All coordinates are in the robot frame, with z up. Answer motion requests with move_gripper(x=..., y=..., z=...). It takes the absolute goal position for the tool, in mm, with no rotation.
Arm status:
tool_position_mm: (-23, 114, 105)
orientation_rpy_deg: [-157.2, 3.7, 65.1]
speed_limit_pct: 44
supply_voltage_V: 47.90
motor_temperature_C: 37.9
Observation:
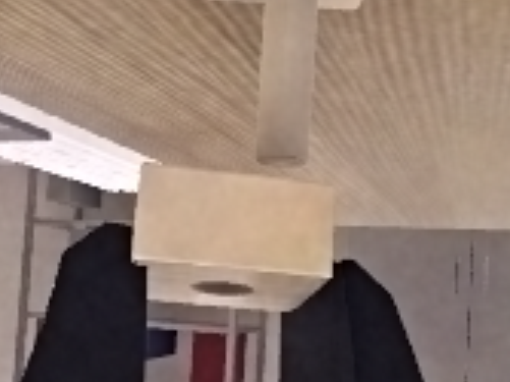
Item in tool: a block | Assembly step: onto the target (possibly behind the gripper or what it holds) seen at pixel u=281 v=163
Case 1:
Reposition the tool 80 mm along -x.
move_gripper(x=-103, y=114, z=105)
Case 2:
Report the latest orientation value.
[-157.2, 3.7, 65.1]
